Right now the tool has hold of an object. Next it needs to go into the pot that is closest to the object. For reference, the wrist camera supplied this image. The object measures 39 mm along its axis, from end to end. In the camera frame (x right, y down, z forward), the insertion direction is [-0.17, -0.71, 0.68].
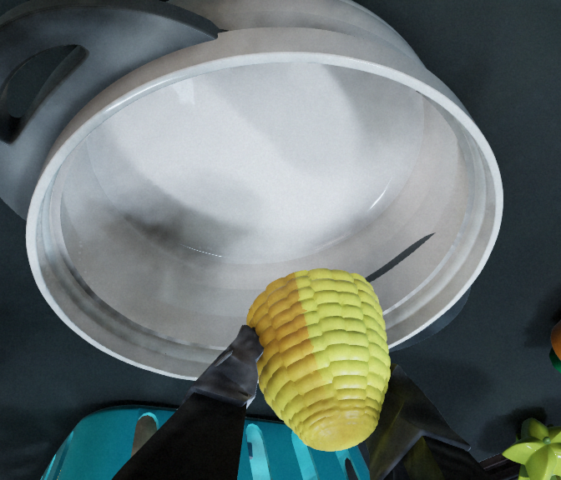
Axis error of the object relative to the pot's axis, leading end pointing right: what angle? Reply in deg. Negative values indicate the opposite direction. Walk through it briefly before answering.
Leading end at [311, 309]
30 mm back along its center line: [333, 406]
If it were straight, that would be at [330, 409]
The difference has a component of 3.3 px right
At about 4.16 px/mm, that's 3.3 / 4.16 = 0.8 mm
Its rear end leans asin(0.8 / 30) = 2° that way, so its leading end points left
=> -2
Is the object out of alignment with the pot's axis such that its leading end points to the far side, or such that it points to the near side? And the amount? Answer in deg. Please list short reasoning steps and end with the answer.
If it were straight, the object would be seen about 55° from end-on
It's seen about 52° from end-on
Its rear end leans 55 - 52 = 3° to the near side, so its leading end points to the far side
=> far side, 3°
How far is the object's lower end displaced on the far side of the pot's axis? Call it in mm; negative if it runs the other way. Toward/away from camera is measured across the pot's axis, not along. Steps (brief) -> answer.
Leading end at [311, 309], pot at [281, 268]
Gap along the axis ≈ 1.8 mm
Pushed straight in, it lands at [310, 304]
Its miss has a component of 40.4 px to the far side
Scale that way ≈ 2.29 px/mm
Offset = 40.4 / 2.29 = 17.6 mm
=> 17.6
